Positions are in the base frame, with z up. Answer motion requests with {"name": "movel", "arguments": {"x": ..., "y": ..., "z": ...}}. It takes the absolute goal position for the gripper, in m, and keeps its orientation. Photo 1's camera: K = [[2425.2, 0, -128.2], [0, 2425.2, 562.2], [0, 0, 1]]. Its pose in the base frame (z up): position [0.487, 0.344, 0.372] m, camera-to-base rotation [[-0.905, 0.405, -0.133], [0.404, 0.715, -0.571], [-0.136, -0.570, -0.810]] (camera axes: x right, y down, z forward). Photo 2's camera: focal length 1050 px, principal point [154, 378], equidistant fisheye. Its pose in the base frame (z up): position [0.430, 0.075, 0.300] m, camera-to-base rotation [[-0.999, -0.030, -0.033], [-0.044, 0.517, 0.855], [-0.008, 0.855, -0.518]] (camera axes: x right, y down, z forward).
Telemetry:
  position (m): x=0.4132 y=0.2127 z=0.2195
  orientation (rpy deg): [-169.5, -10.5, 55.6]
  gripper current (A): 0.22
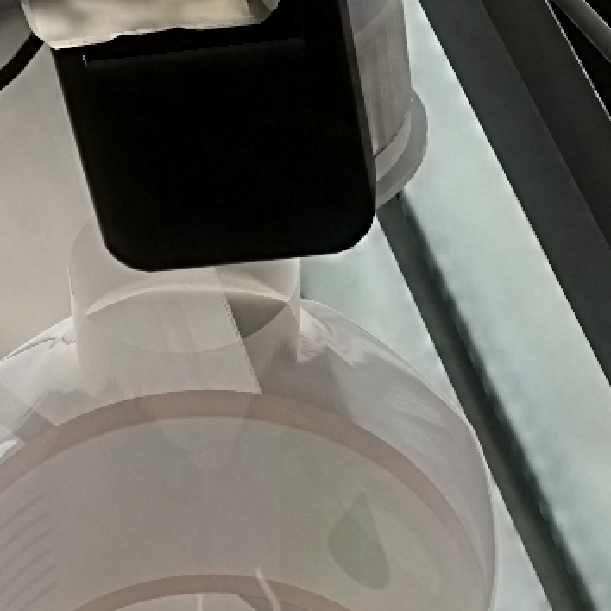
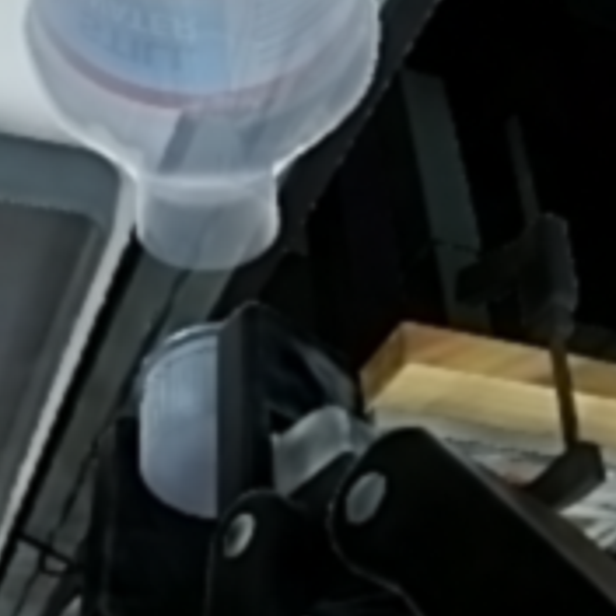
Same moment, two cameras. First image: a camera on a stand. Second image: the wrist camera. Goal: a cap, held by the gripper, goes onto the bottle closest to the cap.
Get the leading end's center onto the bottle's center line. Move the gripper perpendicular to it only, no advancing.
{"name": "movel", "arguments": {"x": 0.4163, "y": 0.2019, "z": 0.2195}}

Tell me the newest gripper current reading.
0.22 A
